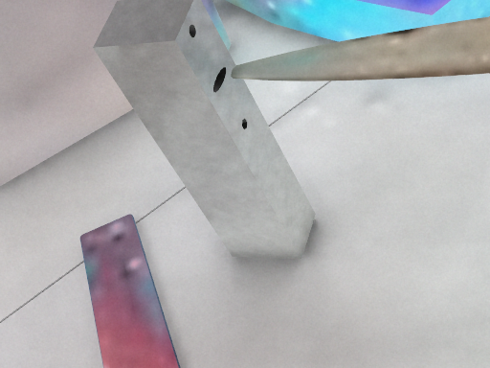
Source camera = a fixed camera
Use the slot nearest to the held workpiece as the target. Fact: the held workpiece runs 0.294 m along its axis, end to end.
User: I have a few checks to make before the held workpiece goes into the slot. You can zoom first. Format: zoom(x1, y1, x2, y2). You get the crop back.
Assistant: zoom(180, 10, 360, 190)
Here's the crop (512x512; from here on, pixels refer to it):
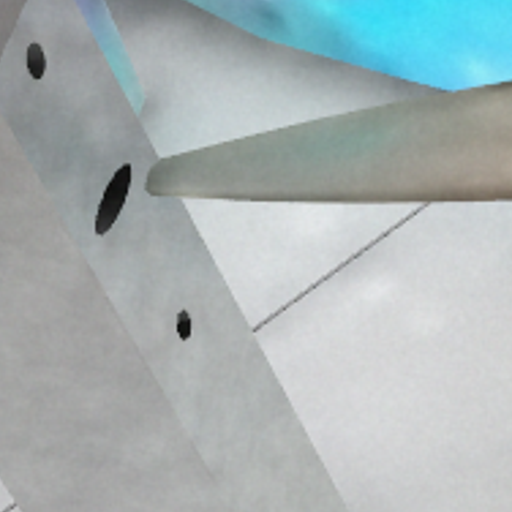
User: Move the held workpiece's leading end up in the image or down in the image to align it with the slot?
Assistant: down
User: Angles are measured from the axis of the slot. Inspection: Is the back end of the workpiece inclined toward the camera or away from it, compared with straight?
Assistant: The back end is inclined 6° away from the camera.
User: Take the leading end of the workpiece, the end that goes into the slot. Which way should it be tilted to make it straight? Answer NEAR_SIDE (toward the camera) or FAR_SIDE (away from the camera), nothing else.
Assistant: FAR_SIDE
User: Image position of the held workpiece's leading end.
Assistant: (149, 177)
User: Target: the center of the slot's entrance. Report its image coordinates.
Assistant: (113, 199)
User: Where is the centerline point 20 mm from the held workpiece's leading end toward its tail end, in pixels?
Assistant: (298, 162)
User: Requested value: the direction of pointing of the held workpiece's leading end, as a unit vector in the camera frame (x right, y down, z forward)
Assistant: [-0.92, 0.05, 0.38]
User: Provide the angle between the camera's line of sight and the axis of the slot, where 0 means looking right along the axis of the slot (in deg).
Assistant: 61
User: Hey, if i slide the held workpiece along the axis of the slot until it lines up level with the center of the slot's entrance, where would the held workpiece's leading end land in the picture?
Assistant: (112, 180)
